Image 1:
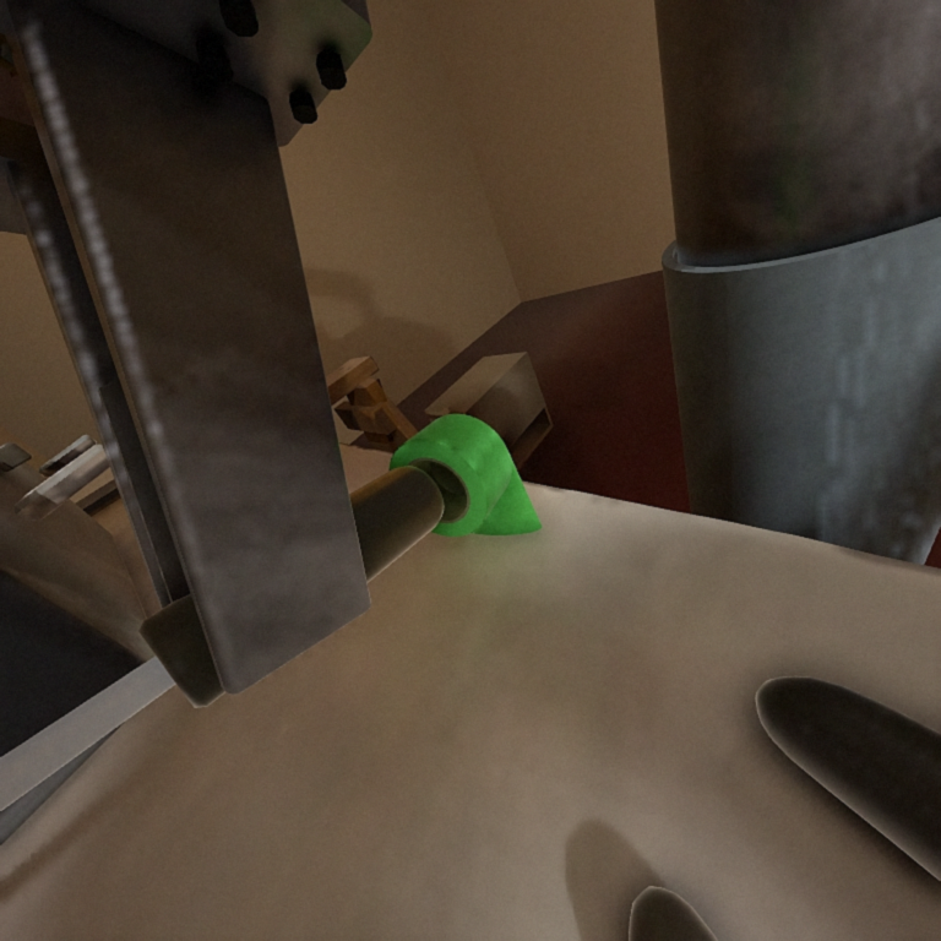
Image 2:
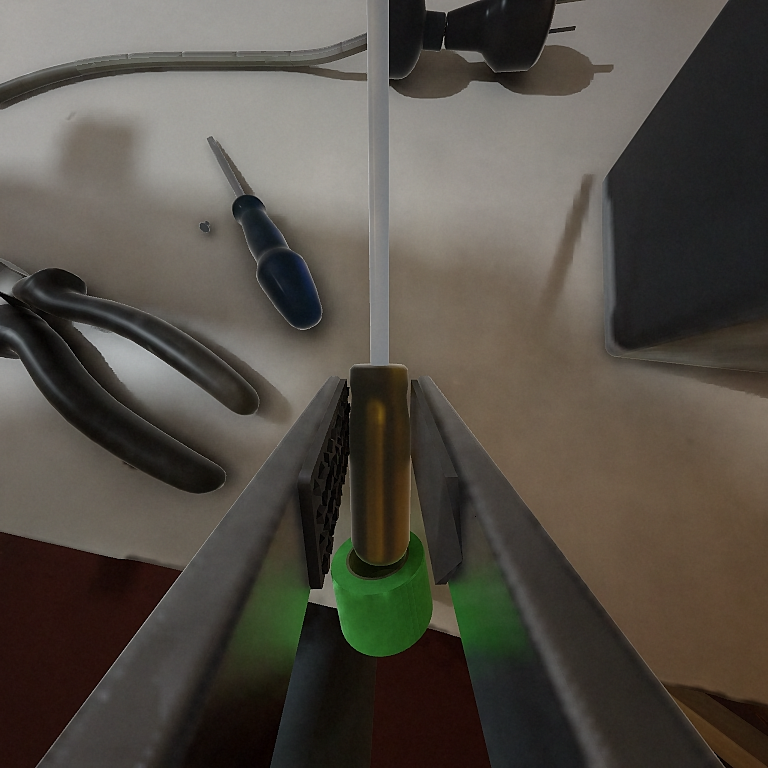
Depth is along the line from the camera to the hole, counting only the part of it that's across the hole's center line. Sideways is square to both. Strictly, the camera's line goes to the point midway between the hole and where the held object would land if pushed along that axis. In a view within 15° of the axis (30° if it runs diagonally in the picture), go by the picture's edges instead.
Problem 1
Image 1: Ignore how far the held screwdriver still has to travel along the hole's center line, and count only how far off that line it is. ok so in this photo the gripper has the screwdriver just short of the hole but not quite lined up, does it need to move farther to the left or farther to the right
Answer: farther to the right
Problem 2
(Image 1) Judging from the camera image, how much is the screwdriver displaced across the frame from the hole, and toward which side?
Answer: 2.6 mm toward the left
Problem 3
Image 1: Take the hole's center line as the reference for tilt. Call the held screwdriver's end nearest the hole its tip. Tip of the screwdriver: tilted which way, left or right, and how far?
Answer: 8° to the right
